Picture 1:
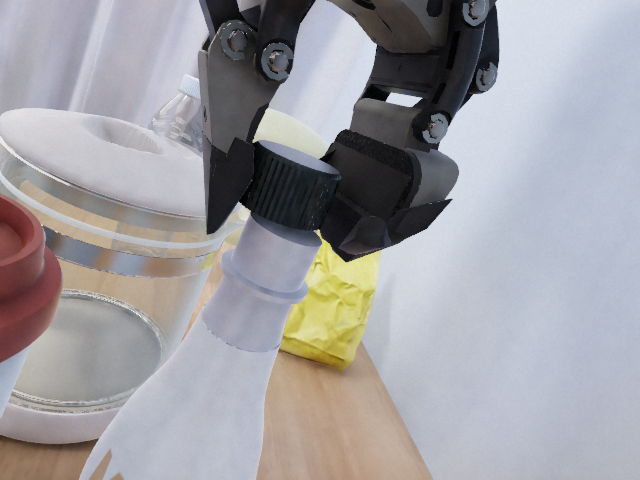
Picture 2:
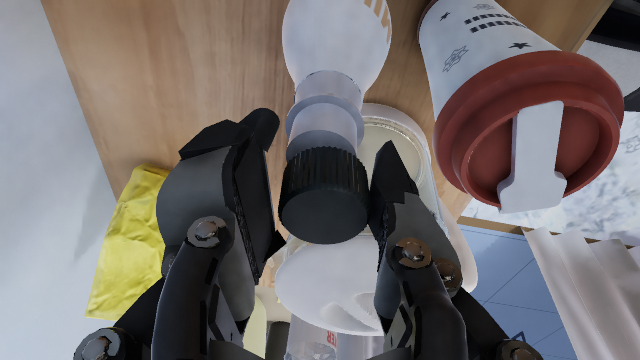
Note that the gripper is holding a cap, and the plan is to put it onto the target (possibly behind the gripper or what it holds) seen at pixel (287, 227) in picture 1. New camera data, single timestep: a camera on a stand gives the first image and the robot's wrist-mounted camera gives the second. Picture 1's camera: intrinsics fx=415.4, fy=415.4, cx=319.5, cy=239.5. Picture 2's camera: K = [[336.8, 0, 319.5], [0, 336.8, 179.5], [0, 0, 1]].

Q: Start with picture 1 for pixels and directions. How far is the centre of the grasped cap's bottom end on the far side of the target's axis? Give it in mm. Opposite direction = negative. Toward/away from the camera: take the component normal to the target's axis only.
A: 6
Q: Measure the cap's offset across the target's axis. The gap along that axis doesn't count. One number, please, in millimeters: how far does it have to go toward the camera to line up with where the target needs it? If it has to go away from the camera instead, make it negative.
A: +6 mm
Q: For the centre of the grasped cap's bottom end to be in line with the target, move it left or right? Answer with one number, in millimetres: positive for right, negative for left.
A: 5
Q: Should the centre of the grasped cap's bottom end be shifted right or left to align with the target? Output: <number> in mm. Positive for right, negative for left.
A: 5
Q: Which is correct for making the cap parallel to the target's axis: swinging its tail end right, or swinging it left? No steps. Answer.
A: Right
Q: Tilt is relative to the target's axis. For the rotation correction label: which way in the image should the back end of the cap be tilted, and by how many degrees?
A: Right, 3°
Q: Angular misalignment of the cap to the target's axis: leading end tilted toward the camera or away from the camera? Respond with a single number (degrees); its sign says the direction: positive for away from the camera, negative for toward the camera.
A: 1
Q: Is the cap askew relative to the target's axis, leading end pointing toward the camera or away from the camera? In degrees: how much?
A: Away, 1 degree
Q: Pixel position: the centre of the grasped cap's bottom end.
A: (279, 209)
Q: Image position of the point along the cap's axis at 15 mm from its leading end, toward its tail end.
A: (294, 169)
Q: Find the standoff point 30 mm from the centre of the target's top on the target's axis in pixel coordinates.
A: (325, 143)
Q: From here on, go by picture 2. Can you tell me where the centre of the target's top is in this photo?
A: (321, 159)
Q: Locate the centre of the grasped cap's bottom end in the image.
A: (325, 179)
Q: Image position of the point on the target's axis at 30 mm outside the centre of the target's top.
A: (313, 222)
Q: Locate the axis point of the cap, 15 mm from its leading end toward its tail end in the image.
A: (324, 209)
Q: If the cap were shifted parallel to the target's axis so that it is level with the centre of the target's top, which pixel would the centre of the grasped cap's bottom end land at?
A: (325, 173)
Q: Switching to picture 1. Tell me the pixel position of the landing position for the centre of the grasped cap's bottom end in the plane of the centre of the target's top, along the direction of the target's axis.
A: (276, 217)
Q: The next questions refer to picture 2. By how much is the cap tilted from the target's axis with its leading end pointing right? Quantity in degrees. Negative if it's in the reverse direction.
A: -3
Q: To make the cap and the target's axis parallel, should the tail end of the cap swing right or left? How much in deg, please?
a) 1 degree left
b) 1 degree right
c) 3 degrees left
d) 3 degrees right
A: c
